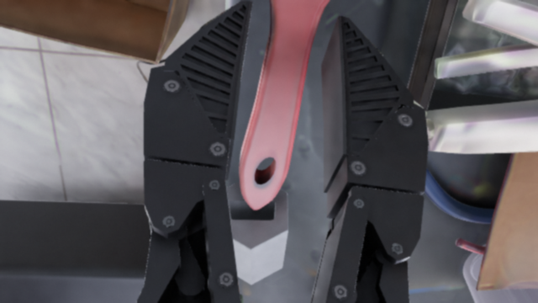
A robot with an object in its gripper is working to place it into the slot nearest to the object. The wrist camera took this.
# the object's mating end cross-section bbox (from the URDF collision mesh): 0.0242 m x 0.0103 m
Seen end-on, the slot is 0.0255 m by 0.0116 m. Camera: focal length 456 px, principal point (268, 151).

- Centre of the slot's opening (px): (252, 210)
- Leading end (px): (255, 205)
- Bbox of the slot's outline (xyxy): [228, 200, 275, 220]
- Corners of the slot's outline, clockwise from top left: (229, 200), (275, 201), (275, 220), (228, 219)
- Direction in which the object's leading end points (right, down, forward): [-0.17, 0.75, 0.64]
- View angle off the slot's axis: 26.4°
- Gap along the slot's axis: 5.8 mm
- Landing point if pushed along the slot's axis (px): (255, 209)
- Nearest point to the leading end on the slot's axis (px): (252, 205)
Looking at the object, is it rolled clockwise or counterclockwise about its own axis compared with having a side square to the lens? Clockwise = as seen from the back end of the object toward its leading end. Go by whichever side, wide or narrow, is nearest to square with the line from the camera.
Counterclockwise
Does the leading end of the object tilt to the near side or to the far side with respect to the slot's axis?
Near side
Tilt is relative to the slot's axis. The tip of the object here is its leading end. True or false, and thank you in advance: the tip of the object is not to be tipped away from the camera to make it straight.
False
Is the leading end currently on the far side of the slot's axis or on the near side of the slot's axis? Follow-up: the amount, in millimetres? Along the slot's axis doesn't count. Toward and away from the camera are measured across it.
Far side, 0.2 mm
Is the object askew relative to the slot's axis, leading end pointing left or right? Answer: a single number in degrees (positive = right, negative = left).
-8.3
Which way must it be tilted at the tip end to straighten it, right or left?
right
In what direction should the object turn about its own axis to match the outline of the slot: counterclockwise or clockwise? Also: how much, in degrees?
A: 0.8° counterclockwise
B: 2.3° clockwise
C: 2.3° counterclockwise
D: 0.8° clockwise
C
